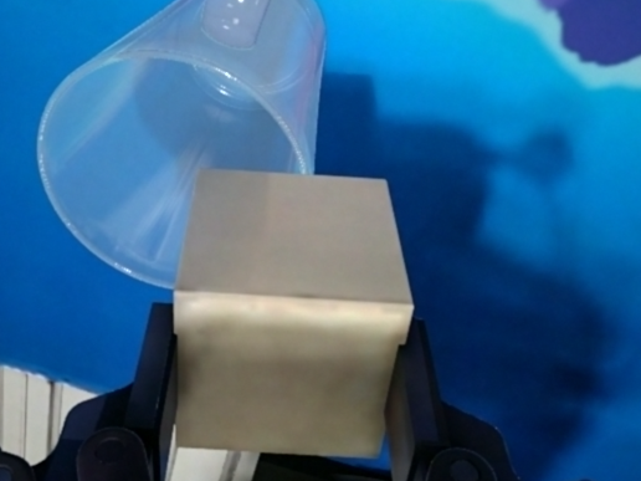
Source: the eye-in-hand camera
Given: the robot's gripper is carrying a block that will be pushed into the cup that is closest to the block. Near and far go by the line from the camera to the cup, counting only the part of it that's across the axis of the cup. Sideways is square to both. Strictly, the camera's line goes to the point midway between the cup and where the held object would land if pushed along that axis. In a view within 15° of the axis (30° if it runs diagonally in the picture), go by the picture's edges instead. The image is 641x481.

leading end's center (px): (285, 247)
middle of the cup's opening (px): (170, 184)
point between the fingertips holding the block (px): (285, 327)
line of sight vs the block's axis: 38°
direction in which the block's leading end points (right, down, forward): [0.02, -0.55, 0.84]
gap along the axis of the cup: 24 mm
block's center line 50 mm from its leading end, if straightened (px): (247, 381)
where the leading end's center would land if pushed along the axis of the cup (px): (298, 200)
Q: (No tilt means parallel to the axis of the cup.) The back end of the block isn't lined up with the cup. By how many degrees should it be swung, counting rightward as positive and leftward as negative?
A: -9°
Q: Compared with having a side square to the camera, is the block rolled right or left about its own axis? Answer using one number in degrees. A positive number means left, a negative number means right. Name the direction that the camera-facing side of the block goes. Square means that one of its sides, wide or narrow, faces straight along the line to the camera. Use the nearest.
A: -4
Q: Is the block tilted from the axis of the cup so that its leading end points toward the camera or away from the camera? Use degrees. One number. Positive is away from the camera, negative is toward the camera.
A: 4
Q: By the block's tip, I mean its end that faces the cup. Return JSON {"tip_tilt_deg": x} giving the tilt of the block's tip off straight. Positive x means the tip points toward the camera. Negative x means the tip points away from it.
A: {"tip_tilt_deg": -4}
